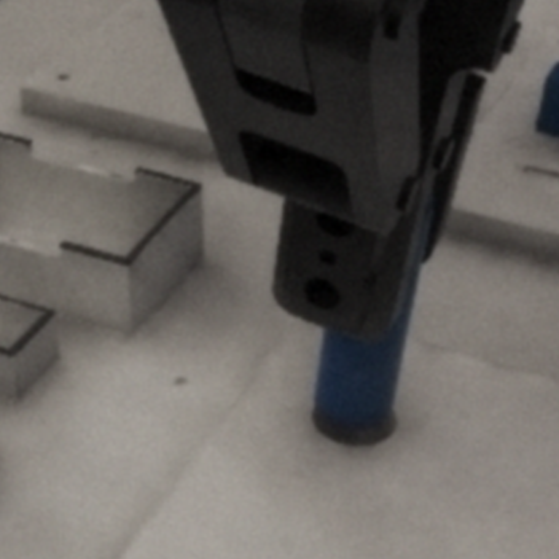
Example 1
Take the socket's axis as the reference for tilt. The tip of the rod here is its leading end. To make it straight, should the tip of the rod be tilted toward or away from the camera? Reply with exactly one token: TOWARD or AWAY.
TOWARD
